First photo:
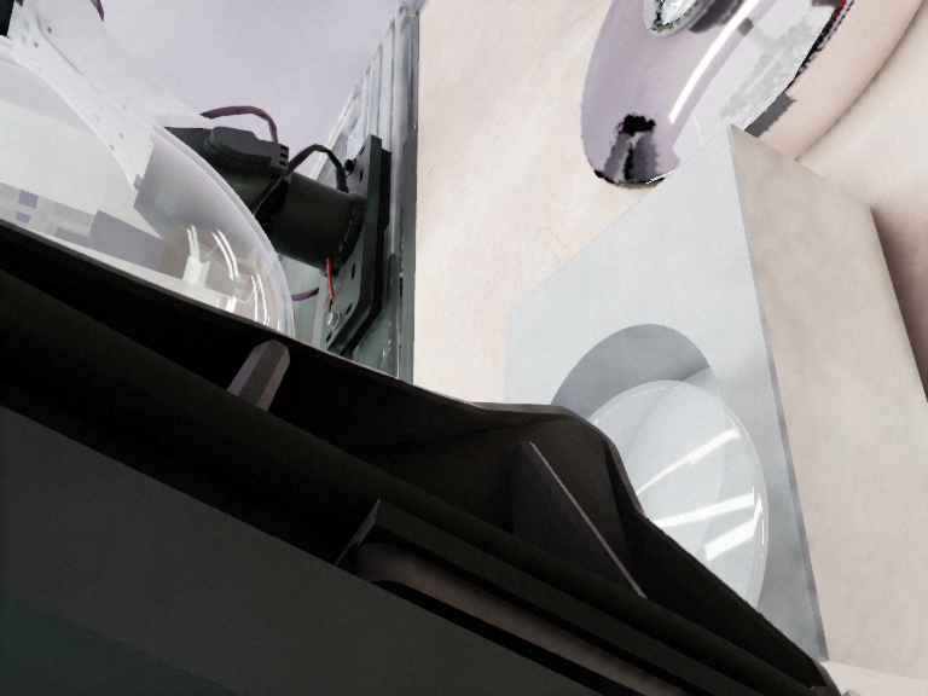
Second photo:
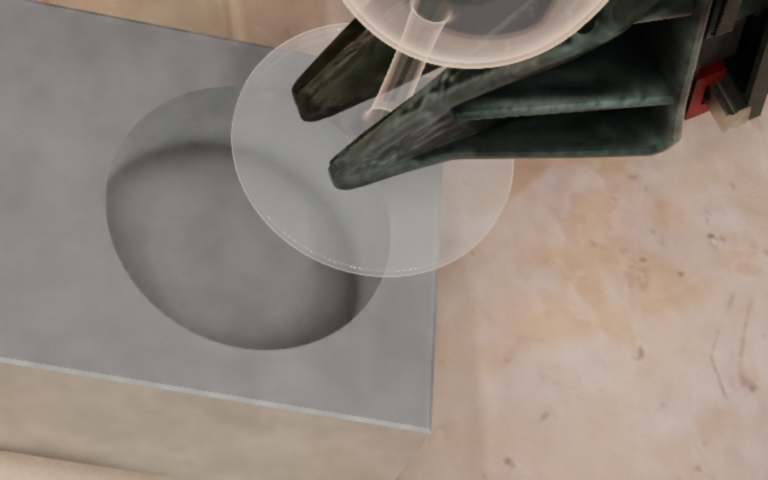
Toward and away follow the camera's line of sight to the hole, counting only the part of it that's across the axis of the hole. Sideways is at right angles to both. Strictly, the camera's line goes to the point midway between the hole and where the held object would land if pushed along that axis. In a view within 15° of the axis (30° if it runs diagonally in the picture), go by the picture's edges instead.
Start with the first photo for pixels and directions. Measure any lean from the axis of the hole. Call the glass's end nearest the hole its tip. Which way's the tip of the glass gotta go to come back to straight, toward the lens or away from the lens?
Away

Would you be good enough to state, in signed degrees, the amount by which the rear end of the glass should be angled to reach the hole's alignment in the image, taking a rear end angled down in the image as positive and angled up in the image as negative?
+4.5°

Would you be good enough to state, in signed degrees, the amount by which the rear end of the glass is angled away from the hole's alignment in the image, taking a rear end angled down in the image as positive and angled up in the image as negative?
-4.5°

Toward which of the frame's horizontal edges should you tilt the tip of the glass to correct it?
Toward the top edge

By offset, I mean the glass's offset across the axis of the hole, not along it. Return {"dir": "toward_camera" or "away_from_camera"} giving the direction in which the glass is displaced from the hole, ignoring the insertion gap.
{"dir": "toward_camera"}

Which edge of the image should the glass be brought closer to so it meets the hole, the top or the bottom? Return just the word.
top

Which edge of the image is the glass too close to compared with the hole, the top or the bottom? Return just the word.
bottom
